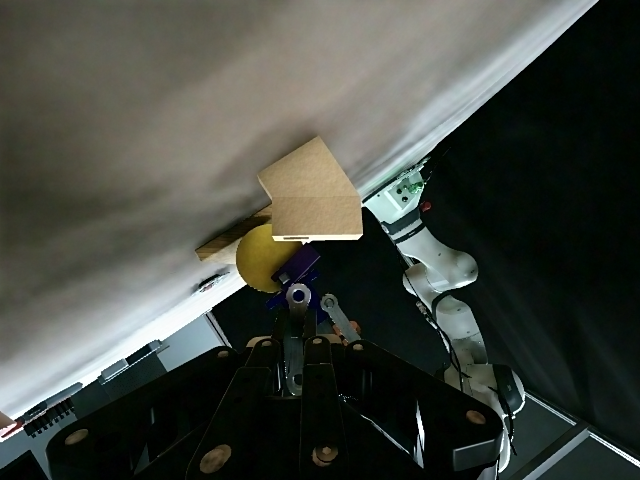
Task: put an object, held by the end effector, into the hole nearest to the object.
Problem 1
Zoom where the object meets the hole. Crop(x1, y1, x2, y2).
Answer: crop(210, 190, 410, 390)
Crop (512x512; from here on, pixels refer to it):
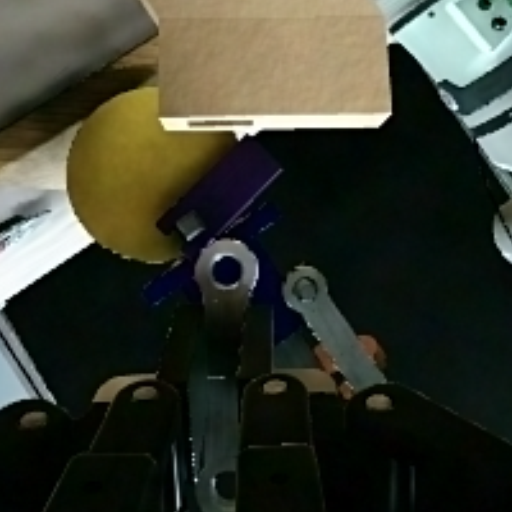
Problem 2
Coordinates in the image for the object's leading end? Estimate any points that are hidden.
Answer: [226, 239]
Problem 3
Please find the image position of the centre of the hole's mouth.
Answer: [219, 123]
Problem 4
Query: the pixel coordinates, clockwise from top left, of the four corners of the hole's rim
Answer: [185, 120], [252, 119], [252, 126], [188, 127]
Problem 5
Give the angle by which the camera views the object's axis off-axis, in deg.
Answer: 88.4 deg
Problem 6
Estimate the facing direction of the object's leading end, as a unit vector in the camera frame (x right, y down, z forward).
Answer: [-0.03, -0.98, 0.20]
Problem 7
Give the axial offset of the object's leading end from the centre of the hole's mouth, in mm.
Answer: 30.3 mm
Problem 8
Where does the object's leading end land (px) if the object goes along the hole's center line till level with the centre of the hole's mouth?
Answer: [225, 126]
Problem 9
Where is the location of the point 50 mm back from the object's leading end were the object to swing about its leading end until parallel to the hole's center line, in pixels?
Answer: [229, 447]
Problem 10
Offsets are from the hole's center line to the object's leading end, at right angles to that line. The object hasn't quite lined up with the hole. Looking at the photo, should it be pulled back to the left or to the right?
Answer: It should be pulled back to the left.
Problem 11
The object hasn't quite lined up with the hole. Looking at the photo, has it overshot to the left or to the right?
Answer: It has overshot to the right.
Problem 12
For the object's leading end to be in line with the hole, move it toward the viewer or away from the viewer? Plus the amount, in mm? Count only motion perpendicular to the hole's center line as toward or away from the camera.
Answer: Can't tell exactly from this view: probably between 9.0 mm toward and 3.0 mm away. A closer look or another angle would help.
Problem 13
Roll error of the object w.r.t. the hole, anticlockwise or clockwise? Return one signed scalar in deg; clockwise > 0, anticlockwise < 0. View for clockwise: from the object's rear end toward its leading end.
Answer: -3.8
